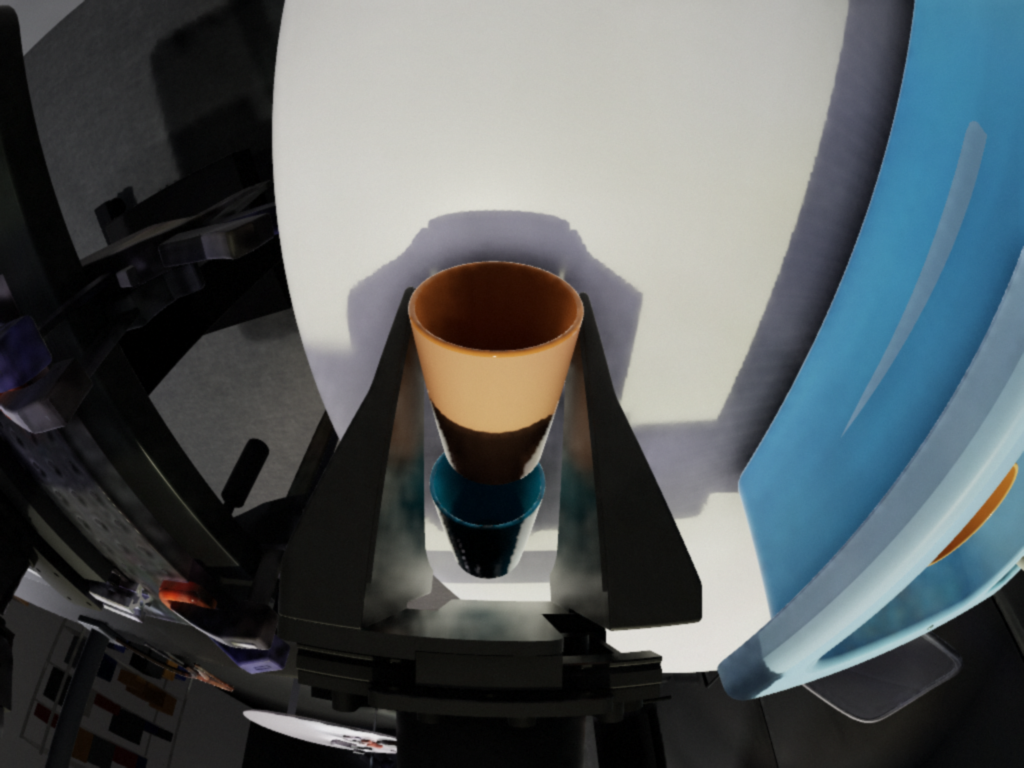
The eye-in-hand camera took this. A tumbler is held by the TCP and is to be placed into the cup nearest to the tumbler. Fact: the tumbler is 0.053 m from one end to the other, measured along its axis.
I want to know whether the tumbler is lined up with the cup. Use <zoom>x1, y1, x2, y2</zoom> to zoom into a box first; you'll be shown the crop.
<zoom>320, 220, 670, 570</zoom>
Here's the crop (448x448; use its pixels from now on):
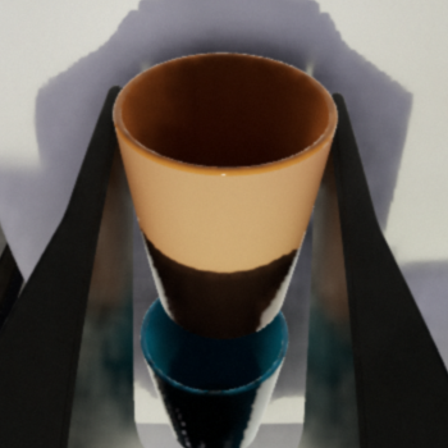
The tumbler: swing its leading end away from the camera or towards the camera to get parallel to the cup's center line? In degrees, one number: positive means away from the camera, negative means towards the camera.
-1
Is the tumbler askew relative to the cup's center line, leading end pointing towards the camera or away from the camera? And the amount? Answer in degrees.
away, 1 deg
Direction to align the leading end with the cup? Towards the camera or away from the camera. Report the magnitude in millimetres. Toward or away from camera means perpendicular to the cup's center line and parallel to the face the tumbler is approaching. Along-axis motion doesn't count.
away, 3.8 mm
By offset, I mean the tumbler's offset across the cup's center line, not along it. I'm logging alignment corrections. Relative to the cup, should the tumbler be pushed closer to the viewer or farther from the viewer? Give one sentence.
It should be pushed farther from the viewer.
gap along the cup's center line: 21.7 mm
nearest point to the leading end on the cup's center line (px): [214, 278]
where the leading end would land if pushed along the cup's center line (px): [221, 343]
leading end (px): [222, 290]
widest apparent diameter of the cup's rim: 138 px
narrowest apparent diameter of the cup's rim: 109 px
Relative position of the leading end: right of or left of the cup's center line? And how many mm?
right, 1.9 mm
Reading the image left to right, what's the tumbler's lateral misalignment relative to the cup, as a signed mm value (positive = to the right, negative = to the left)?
+1.9 mm
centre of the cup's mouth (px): [214, 331]
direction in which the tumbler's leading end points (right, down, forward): [-0.04, 0.74, 0.67]
